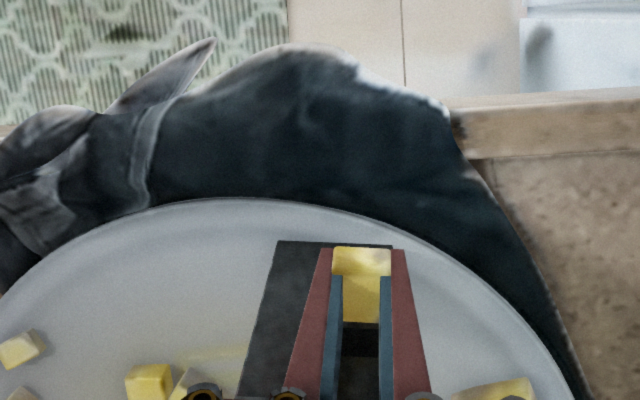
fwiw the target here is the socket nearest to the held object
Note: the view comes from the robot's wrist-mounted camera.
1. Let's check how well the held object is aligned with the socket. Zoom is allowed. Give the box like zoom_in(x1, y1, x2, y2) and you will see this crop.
zoom_in(250, 210, 440, 400)
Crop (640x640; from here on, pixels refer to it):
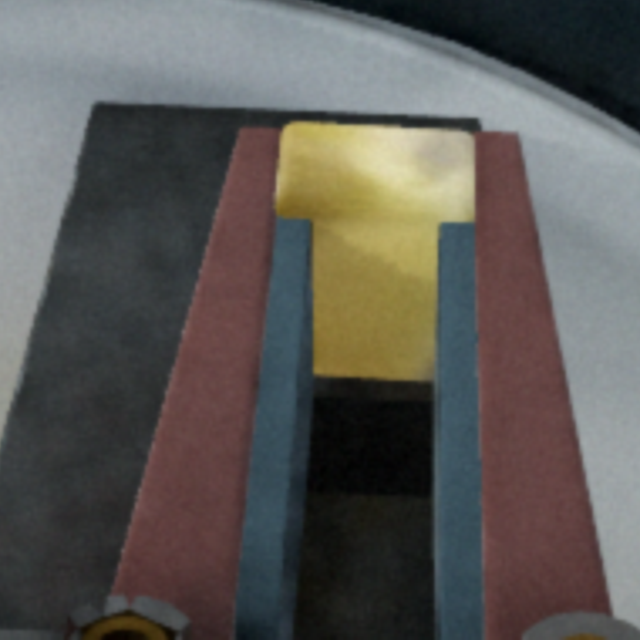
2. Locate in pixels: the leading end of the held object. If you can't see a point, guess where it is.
(368, 334)
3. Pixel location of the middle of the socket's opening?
(361, 444)
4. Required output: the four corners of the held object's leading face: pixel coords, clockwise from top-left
(278, 284), (462, 295), (464, 388), (269, 377)
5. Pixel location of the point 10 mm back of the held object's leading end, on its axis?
(373, 249)
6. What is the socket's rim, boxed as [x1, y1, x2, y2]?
[236, 393, 492, 500]
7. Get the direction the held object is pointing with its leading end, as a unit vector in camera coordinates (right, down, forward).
[-0.01, 0.86, 0.51]
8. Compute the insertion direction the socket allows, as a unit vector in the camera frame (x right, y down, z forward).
[-0.03, 0.96, 0.28]
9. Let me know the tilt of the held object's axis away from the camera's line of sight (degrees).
50
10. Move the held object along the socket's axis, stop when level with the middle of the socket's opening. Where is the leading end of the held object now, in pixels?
(365, 395)
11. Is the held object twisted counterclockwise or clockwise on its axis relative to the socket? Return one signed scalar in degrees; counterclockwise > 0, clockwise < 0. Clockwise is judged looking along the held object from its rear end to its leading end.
-3
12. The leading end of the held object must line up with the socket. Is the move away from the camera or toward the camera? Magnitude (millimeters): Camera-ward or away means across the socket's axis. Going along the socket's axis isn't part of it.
9.3 mm toward
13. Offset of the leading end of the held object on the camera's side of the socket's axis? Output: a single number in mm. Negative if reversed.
-9.3
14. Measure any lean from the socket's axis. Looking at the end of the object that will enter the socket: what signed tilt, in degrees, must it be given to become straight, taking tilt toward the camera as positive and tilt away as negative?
14°
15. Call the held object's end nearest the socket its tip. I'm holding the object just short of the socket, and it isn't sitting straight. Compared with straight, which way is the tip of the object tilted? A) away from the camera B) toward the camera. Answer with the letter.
A
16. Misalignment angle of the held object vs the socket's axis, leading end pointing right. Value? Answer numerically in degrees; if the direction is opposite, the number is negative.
0
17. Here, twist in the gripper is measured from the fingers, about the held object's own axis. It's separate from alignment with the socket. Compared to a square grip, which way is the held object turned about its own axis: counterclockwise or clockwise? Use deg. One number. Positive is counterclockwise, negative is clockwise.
0
